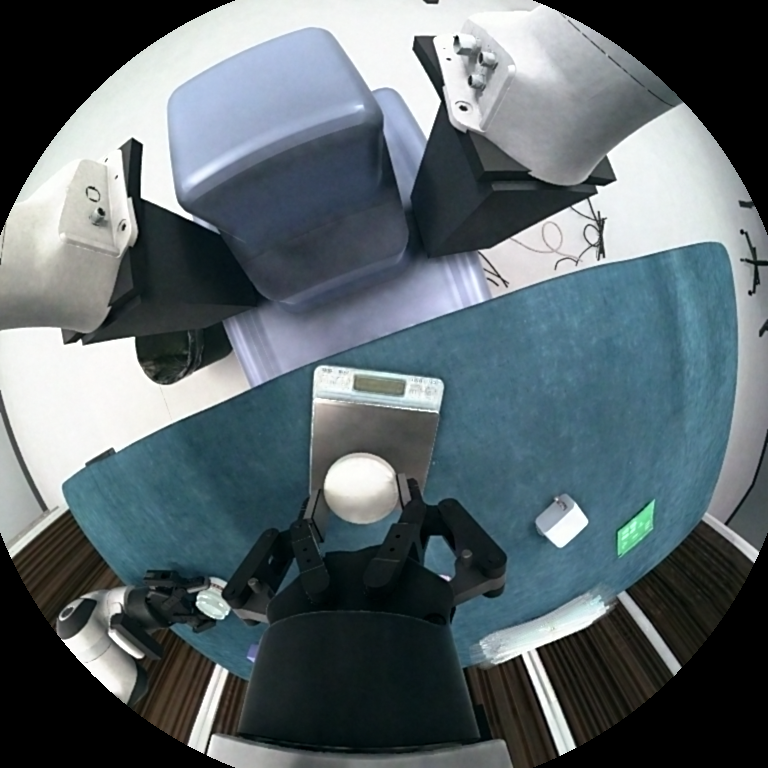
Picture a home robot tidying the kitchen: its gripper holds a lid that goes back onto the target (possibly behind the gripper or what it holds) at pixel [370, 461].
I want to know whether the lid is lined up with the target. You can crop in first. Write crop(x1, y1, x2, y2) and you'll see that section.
crop(250, 320, 540, 610)
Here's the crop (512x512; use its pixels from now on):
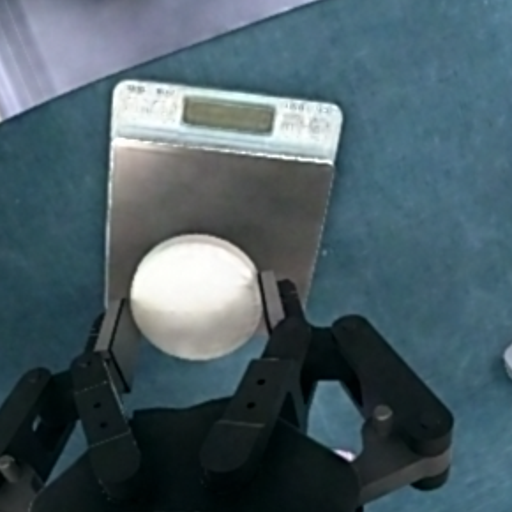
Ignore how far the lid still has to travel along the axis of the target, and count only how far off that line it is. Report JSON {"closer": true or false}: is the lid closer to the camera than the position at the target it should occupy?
{"closer": false}
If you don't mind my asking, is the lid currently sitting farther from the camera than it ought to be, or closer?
farther
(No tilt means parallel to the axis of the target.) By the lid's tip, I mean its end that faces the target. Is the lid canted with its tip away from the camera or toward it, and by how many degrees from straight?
Tip away from the camera, 9°
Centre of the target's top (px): [212, 249]
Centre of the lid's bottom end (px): [197, 294]
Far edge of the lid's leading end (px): [195, 348]
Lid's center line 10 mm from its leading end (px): [195, 304]
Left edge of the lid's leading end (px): [133, 289]
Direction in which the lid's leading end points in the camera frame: [-0.01, -0.08, 1.00]
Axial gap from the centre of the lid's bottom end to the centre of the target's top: 29.0 mm
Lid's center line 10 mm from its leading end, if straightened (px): [196, 307]
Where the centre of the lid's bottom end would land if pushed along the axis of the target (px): [199, 261]
